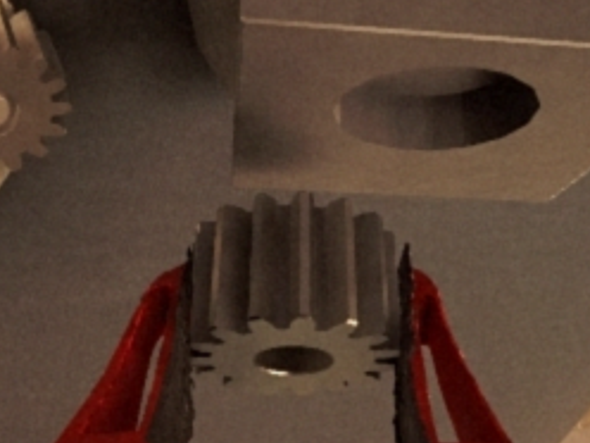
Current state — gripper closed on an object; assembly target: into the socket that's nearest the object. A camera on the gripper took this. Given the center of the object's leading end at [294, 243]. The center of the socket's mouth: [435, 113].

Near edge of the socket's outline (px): [443, 65]
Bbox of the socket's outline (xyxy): [334, 66, 538, 150]
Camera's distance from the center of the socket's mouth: 17.7 cm
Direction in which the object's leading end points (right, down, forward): [-0.01, -0.81, 0.58]
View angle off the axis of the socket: 66°
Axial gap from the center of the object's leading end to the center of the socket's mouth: 0.0309 m
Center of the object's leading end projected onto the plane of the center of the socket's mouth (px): [297, 110]
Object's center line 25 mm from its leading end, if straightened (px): [291, 366]

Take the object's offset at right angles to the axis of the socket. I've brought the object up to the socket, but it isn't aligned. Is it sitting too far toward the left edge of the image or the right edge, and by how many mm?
The left edge, 31.2 mm

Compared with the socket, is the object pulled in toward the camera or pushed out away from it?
Pulled in

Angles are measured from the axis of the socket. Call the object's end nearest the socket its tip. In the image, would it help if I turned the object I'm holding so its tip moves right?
Yes

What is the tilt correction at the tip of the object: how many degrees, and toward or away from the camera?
14° toward the camera

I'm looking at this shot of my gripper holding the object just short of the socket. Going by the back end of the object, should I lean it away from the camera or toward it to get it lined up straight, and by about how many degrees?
Away from the camera, 14°
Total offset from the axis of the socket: 0.0313 m
